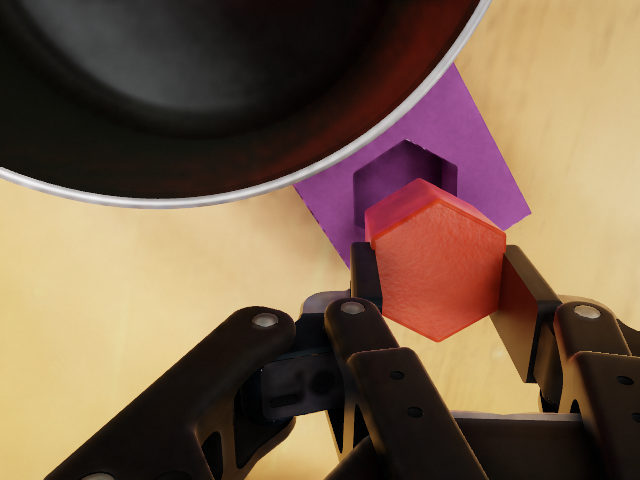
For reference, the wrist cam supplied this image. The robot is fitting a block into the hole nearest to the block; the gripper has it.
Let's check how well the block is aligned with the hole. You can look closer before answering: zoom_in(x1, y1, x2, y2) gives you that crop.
zoom_in(250, 60, 540, 350)
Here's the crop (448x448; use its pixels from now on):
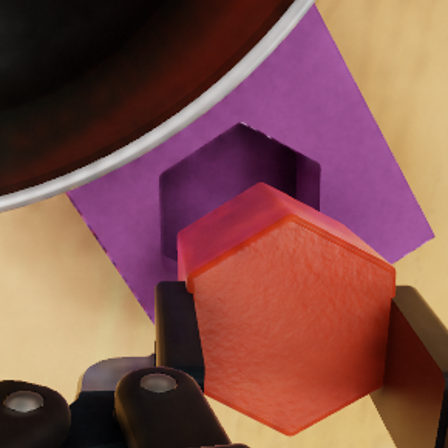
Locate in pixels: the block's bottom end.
[260, 274]
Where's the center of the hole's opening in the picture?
[240, 216]
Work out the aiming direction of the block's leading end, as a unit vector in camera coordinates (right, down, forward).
[0.03, -0.25, 0.97]
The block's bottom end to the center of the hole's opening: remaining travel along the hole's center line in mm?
10.3 mm
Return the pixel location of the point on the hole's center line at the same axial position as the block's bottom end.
[253, 226]
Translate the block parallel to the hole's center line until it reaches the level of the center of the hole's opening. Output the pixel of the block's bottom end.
[247, 262]
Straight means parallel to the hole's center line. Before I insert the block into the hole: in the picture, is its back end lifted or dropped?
Lifted
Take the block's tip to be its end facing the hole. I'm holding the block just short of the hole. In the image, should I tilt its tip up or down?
Up
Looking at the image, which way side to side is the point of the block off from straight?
Right
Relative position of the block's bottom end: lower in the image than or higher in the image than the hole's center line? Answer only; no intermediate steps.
Lower
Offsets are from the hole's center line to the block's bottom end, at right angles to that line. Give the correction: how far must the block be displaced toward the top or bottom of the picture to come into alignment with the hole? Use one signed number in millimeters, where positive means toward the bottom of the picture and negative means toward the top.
-11.1 mm
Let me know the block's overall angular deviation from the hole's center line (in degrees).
9 degrees
